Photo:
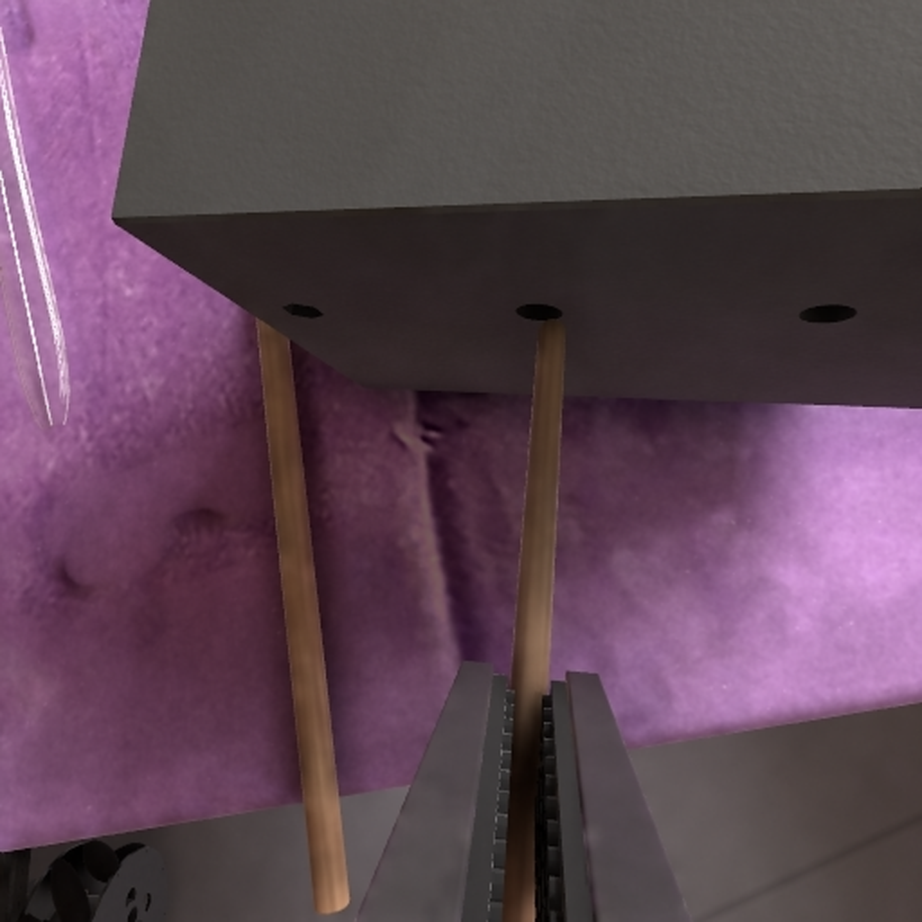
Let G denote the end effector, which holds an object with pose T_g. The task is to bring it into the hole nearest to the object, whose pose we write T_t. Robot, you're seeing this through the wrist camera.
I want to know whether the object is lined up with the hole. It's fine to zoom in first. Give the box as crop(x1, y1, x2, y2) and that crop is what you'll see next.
crop(450, 280, 670, 500)
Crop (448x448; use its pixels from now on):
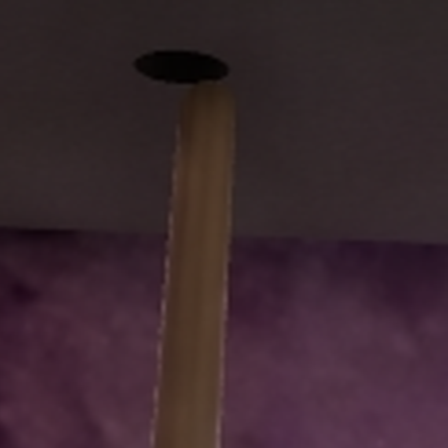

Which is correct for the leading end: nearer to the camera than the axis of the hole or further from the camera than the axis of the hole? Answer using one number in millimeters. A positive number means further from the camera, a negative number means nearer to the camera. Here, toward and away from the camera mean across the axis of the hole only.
-1.9

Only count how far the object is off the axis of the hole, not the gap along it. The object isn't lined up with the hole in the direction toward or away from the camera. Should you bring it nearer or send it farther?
Farther

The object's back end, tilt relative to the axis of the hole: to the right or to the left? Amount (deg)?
Right, 1°
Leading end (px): [209, 84]
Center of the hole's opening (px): [181, 67]
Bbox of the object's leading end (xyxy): [182, 75, 236, 93]
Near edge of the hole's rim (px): [182, 50]
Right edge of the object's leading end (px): [236, 86]
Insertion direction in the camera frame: [0.10, -0.99, 0.14]
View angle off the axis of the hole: 70°
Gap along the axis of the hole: 1.9 mm
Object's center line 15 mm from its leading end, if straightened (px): [191, 282]
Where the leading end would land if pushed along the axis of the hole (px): [211, 60]
